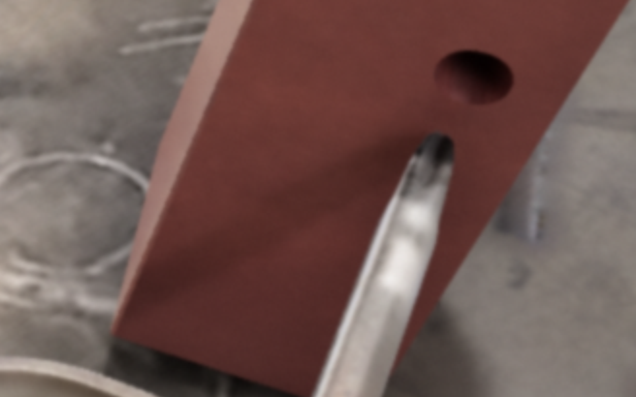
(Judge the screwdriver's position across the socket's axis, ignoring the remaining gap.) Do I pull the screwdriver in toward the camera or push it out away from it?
Pull it in toward the camera, 7.1 mm.

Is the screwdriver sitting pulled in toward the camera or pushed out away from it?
Pushed out away from the camera, 7.1 mm.

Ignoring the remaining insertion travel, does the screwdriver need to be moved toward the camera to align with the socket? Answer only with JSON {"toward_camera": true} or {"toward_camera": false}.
{"toward_camera": true}

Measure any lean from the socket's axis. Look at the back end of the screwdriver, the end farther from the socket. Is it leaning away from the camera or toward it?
Toward it

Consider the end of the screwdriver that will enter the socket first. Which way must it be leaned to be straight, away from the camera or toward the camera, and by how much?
Toward the camera, 4°

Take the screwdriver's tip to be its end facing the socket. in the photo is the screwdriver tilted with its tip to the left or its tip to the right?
right

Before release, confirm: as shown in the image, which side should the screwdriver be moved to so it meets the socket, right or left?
Right

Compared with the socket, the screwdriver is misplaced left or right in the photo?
Left

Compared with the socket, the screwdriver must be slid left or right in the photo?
Right
